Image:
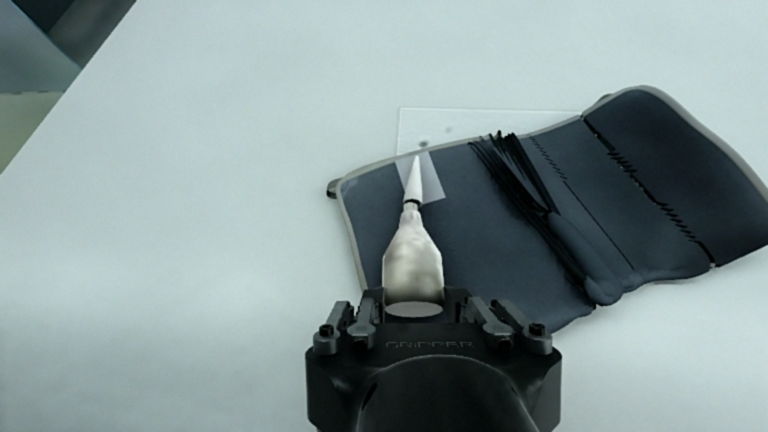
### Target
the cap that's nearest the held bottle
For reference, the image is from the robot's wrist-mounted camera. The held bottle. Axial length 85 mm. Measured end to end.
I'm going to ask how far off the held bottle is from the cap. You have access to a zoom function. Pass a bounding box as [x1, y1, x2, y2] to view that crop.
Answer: [370, 180, 470, 280]
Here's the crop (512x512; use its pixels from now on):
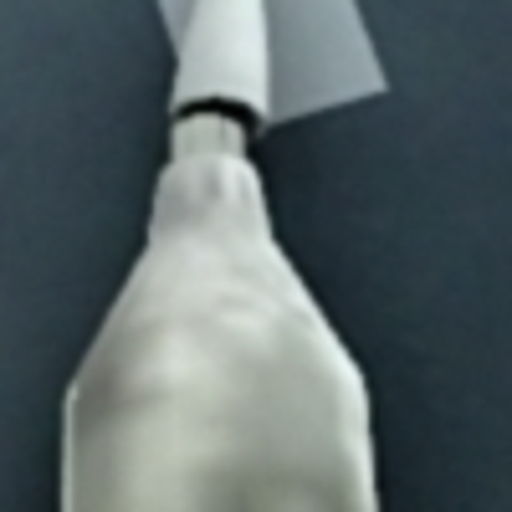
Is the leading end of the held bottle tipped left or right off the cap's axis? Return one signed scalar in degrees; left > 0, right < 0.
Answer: 6
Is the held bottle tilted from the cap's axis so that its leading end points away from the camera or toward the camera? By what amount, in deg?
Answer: 2° away
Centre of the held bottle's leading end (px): x=207, y=134
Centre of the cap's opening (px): x=218, y=122
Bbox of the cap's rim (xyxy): [176, 99, 259, 144]
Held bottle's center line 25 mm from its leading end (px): x=211, y=270
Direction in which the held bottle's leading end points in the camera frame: [0.02, -0.85, 0.53]
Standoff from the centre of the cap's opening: 1.5 mm
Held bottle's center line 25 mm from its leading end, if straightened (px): x=193, y=271
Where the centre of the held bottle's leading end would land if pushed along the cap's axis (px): x=207, y=126
